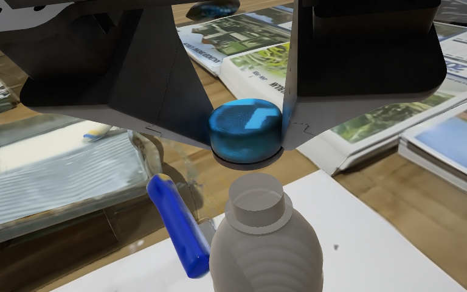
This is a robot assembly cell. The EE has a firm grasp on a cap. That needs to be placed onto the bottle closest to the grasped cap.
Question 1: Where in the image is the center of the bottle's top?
(255, 190)

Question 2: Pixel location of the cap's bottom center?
(247, 146)

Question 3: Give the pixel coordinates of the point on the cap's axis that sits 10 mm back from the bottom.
(245, 127)

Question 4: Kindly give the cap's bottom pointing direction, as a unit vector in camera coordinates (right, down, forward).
[0.12, 0.80, 0.59]

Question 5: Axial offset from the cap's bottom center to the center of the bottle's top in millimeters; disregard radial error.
24.2 mm

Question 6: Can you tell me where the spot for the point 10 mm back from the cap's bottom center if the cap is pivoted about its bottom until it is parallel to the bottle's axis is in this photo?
(245, 127)

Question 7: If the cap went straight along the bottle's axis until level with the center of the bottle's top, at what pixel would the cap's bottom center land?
(252, 186)

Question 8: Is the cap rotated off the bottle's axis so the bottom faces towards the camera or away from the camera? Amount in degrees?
away, 1 degree

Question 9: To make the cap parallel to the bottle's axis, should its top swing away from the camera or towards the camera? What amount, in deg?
away, 1 degree

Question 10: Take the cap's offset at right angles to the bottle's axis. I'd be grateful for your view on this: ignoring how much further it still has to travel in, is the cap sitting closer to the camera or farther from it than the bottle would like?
farther

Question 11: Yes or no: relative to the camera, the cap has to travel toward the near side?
Yes
